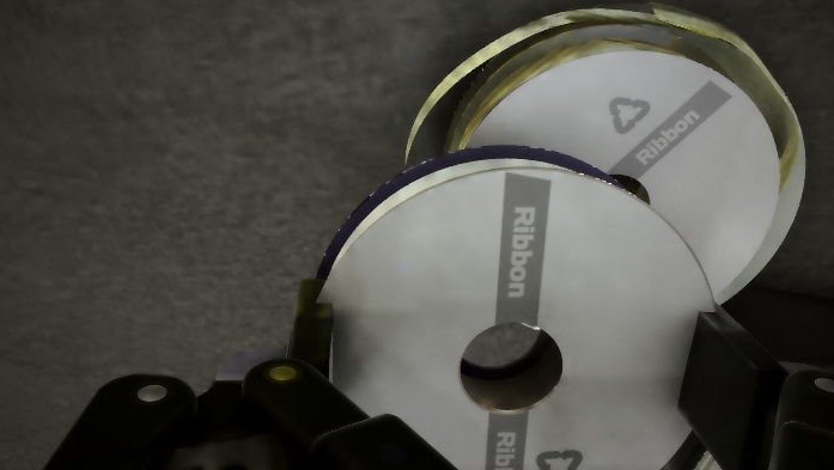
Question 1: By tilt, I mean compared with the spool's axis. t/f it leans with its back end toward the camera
true

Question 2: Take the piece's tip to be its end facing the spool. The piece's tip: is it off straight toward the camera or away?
Away, by 9°.

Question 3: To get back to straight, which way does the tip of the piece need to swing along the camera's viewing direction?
Toward the camera

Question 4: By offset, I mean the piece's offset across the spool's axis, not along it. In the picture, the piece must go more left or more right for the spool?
More right

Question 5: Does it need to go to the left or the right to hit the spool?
right

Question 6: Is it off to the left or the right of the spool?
left

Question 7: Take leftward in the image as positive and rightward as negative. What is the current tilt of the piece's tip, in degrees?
7°

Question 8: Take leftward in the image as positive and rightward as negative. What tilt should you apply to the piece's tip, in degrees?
-7°
